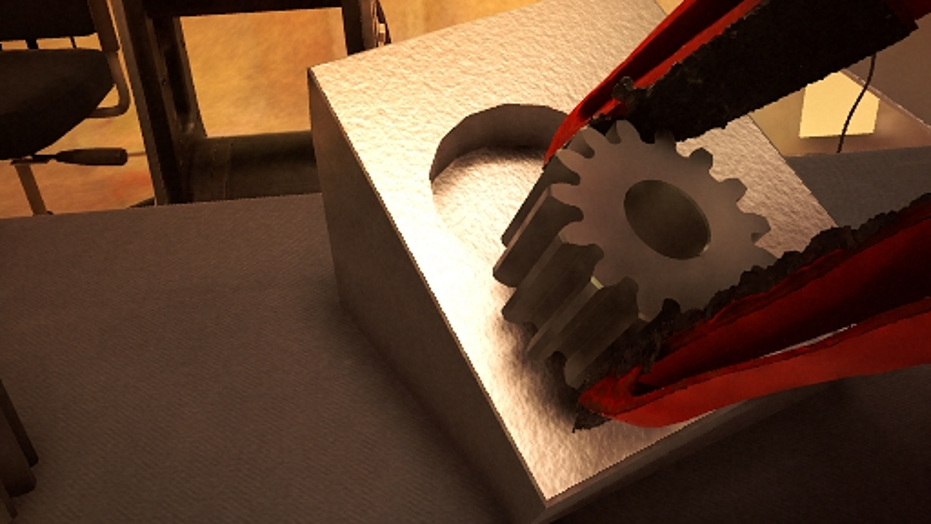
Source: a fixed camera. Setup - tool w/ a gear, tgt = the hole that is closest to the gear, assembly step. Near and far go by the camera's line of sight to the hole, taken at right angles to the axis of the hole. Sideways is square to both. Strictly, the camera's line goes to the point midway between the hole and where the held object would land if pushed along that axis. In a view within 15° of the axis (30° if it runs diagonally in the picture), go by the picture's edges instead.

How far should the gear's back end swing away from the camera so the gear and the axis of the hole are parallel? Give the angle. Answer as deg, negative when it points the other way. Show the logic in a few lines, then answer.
Leading end at [597, 295]
20 mm back along its center line: [651, 236]
If it were straight, that would be at [631, 240]
The difference has a component of 14.2 px further from the camera
At about 4.87 px/mm, that's 14.2 / 4.87 = 2.9 mm
Its back end leans asin(2.9 / 20) = 8° that way, so its leading end points nearer to the camera
Answer: -8
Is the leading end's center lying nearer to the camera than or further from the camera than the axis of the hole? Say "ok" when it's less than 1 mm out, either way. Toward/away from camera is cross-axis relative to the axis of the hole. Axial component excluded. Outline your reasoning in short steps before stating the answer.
Leading end at [597, 295], hole at [534, 185]
Gap along the axis ≈ 8.6 mm
Pushed straight in, it lands at [585, 314]
Its miss has a component of 96.4 px nearer to the camera
Scale that way ≈ 4.06 px/mm
Offset = 96.4 / 4.06 = 23.7 mm
Answer: Nearer
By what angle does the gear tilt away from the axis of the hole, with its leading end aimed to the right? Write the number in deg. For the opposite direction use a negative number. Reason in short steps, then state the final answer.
Leading end at [597, 295]
20 mm back along its center line: [651, 236]
If it were straight, that would be at [631, 240]
The difference has a component of 17.8 px to the right
At about 6.1 px/mm, that's 17.8 / 6.1 = 2.9 mm
Its back end leans asin(2.9 / 20) = 8° that way, so its leading end points to the left
Answer: -8
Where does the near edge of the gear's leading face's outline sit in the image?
[564, 384]
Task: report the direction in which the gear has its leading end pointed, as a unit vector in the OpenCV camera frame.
[-0.32, 0.53, 0.79]
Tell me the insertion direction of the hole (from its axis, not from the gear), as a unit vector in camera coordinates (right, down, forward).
[-0.13, 0.49, 0.86]
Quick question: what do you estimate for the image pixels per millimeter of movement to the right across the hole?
4.7
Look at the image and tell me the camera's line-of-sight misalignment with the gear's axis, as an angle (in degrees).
42°
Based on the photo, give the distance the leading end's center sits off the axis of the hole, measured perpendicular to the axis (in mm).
31.4 mm
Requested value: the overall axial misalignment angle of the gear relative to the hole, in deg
12°
